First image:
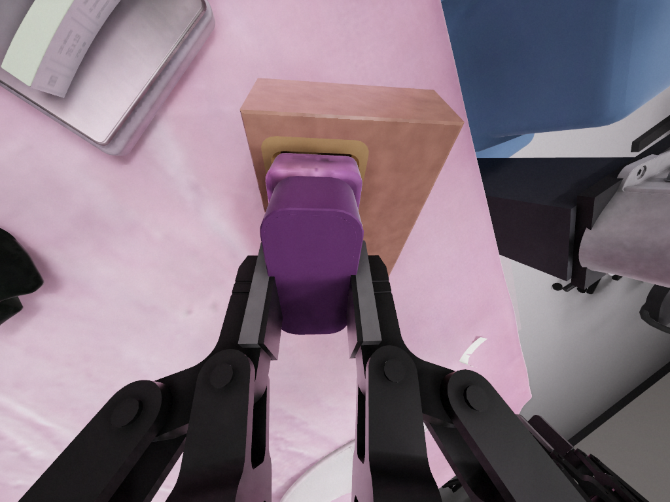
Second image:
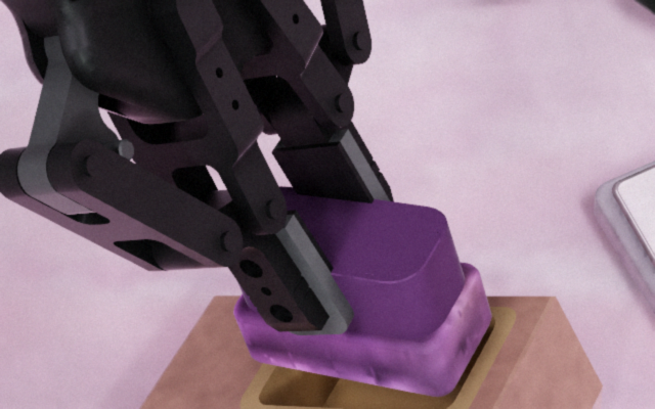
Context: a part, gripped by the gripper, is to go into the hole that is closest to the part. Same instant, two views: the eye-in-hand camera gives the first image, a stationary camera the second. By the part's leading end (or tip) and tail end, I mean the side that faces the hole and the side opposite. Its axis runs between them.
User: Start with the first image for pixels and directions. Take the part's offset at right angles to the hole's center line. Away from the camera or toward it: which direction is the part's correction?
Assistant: Away from the camera.
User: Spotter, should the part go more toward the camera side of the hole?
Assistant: No
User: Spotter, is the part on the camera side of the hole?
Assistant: Yes
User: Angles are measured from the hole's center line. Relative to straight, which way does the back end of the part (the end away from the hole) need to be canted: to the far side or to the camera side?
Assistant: Far side
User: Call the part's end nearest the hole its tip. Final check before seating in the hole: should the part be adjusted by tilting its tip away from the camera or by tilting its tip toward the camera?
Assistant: It should be adjusted by tilting its tip 12° toward the camera.
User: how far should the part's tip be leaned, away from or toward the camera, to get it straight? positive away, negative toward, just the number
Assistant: -12°
